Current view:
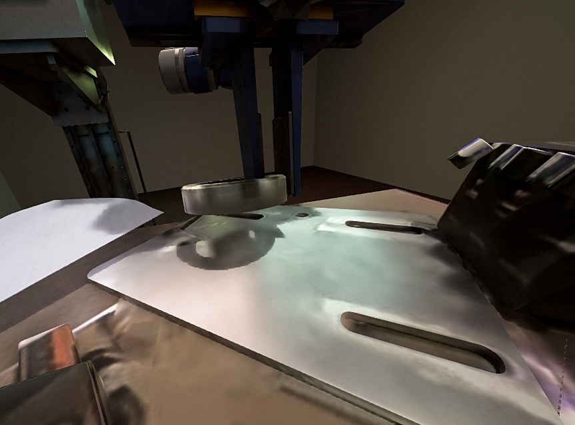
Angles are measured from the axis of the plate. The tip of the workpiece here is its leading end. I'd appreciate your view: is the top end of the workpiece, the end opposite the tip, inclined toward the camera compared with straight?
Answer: No

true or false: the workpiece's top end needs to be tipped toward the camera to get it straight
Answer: true

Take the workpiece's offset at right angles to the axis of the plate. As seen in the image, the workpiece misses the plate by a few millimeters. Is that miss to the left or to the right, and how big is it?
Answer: To the left, 27.5 mm

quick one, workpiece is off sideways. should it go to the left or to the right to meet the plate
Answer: to the right

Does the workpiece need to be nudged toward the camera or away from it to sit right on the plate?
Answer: Toward it

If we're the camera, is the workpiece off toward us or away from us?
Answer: away from us

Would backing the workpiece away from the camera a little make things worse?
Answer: Yes
